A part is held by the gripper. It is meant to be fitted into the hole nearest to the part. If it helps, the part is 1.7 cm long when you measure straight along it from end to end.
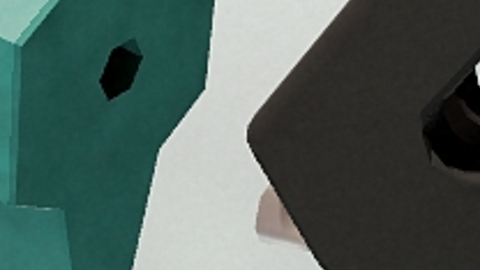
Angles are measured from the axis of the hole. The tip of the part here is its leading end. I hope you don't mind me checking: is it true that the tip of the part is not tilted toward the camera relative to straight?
No
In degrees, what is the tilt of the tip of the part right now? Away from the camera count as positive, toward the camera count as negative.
-7.6°
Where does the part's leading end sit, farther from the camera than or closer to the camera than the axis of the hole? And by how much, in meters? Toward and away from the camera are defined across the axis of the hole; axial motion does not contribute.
Farther, 0.0039 m
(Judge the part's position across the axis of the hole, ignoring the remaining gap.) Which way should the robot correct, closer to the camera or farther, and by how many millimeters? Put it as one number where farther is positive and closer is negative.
-3.9 mm
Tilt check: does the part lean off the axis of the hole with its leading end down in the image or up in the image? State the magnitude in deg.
Down, 14.6 degrees
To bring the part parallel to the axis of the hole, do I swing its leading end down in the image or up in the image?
Up
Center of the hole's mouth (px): (121, 69)
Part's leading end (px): (265, 212)
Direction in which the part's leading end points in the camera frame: [-0.90, -0.17, 0.41]
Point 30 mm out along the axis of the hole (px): (423, 211)
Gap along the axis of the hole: 0.0163 m
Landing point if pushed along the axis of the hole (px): (113, 137)
